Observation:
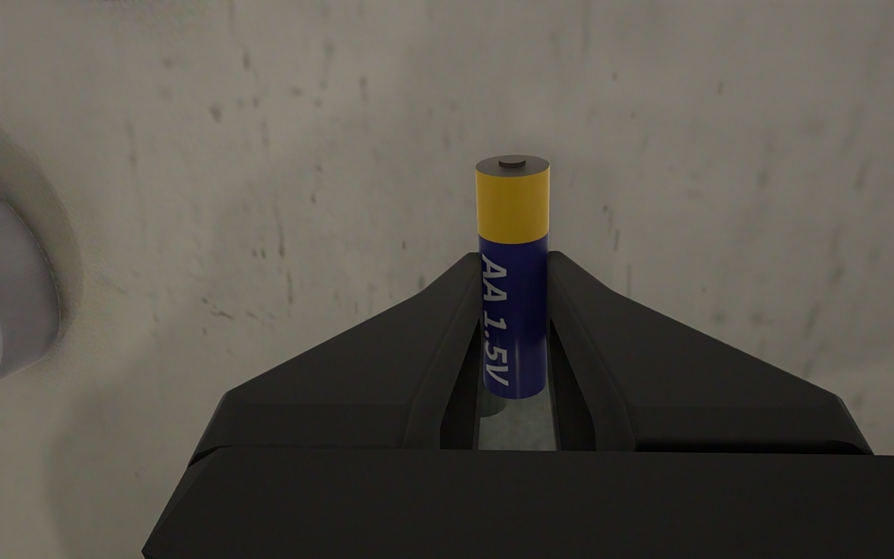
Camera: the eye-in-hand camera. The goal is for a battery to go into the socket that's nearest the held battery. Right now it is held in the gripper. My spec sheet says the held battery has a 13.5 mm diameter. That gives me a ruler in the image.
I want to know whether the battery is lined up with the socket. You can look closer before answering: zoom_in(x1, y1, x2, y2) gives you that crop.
zoom_in(300, 110, 700, 510)
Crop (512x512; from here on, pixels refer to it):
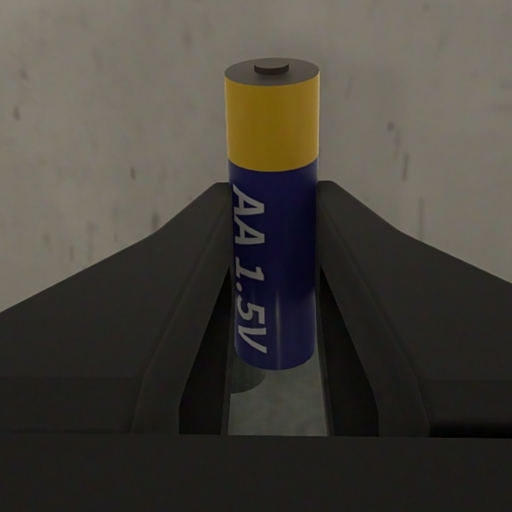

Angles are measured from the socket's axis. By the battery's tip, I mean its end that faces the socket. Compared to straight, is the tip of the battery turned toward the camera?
No

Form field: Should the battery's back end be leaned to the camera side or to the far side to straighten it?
The back end should be leaned 3° to the far side.

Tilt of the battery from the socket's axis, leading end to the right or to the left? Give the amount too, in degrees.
right, 5°

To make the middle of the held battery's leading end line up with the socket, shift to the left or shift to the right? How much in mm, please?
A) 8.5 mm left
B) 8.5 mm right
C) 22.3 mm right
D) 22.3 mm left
A

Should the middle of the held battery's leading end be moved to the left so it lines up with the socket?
yes

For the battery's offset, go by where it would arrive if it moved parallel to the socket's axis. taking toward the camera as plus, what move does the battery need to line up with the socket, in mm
-2.3 mm

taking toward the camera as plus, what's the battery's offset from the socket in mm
+2.3 mm

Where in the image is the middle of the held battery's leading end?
(275, 347)

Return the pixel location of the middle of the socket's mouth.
(224, 368)

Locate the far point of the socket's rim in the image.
(226, 345)

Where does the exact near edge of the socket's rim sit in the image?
(221, 393)

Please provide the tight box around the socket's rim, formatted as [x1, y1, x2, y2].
[182, 345, 265, 393]

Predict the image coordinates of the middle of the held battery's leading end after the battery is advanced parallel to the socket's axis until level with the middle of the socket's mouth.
(272, 380)

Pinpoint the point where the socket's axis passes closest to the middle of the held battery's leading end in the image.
(226, 335)

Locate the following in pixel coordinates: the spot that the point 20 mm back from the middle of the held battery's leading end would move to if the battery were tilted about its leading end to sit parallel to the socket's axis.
(284, 241)
